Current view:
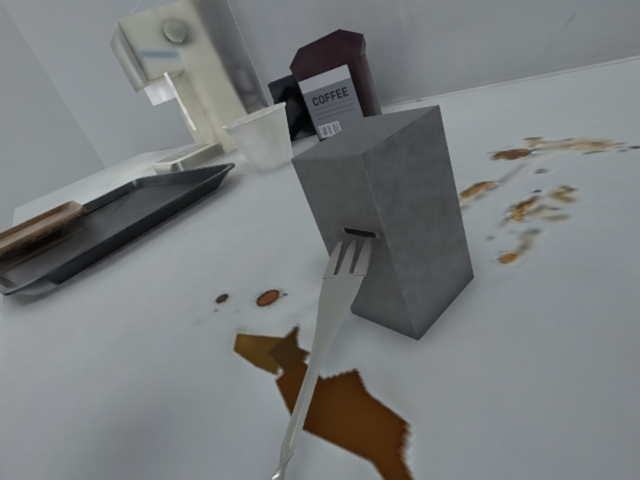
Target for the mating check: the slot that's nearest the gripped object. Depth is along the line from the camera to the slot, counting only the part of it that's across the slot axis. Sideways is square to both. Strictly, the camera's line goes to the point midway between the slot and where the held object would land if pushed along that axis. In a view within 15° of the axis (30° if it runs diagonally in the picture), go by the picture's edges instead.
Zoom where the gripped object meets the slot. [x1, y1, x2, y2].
[210, 150, 440, 380]
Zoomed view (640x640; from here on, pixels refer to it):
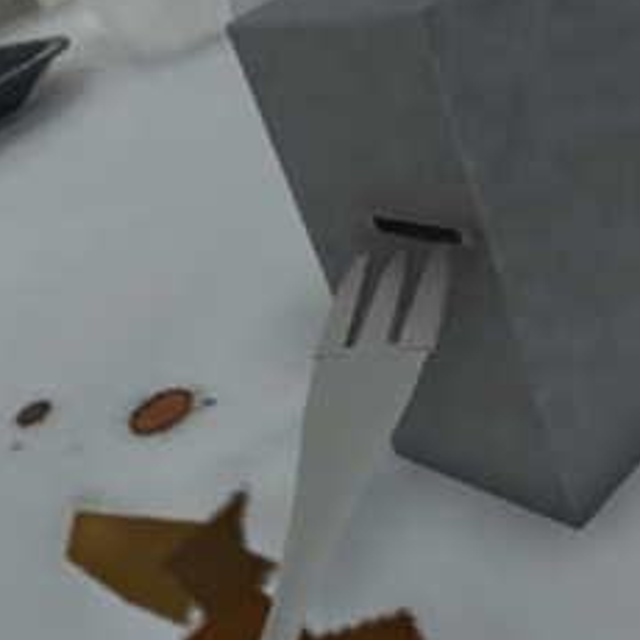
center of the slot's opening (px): [416, 231]
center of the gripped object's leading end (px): [403, 255]
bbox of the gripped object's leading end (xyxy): [355, 244, 453, 264]
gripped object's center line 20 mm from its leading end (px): [363, 373]
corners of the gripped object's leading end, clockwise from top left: [355, 257], [449, 244], [453, 252], [359, 264]
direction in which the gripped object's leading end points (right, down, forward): [0.29, -0.70, 0.65]
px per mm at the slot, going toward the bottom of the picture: 7.5
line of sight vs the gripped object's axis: 48°
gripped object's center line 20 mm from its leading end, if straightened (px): [294, 341]
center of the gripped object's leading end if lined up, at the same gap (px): [392, 250]
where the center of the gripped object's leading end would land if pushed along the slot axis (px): [427, 235]

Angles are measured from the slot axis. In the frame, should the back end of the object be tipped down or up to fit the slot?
up

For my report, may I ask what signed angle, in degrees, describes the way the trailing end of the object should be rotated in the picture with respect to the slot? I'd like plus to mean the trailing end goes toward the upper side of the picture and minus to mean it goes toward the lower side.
+24°

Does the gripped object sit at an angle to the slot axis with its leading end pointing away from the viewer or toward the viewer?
away
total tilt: 28°
